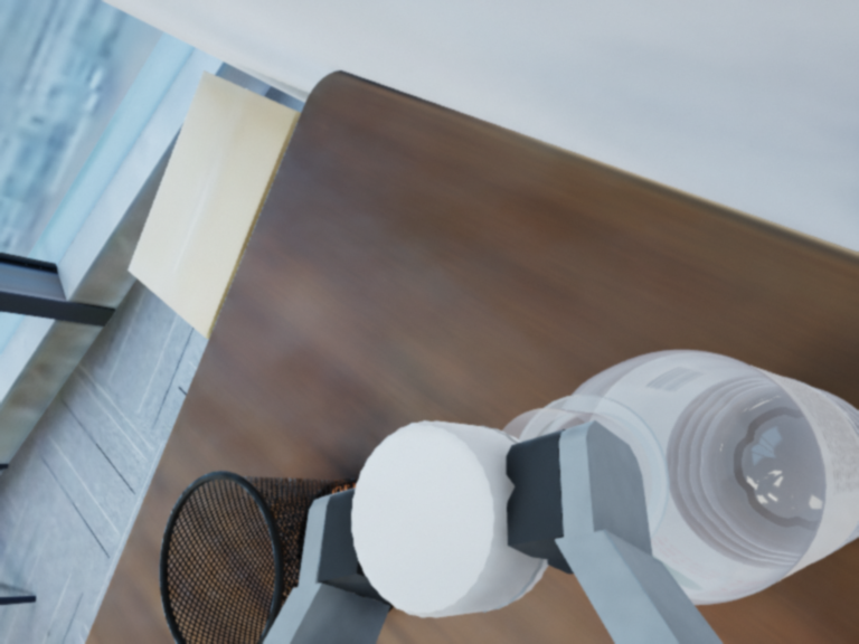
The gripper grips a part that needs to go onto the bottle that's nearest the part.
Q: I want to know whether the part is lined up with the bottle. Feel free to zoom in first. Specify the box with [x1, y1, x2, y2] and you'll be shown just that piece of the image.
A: [340, 244, 740, 644]
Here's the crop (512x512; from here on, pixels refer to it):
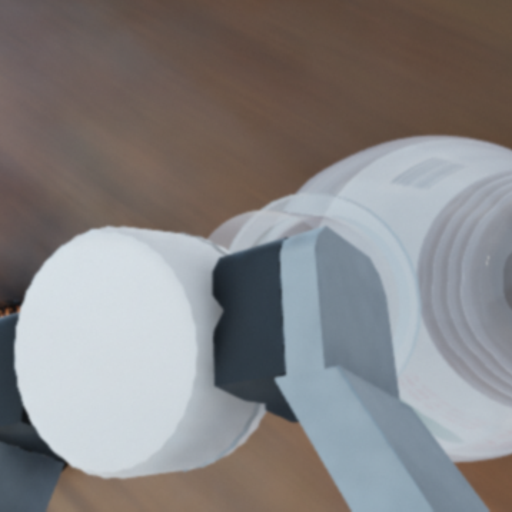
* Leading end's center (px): (179, 348)
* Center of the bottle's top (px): (309, 300)
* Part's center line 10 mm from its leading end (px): (137, 348)
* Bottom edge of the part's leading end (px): (187, 468)
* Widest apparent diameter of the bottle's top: 220 px
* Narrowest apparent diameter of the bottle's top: 195 px
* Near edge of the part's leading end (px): (279, 341)
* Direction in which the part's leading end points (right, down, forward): [0.61, 0.20, 0.77]
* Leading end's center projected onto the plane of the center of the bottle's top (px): (260, 339)
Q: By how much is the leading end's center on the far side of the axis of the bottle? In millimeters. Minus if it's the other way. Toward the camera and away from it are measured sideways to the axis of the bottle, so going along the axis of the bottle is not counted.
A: 9
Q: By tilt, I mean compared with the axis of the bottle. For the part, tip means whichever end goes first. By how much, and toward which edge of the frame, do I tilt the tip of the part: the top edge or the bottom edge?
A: 3° toward the top edge
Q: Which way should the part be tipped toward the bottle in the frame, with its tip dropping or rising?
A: rising
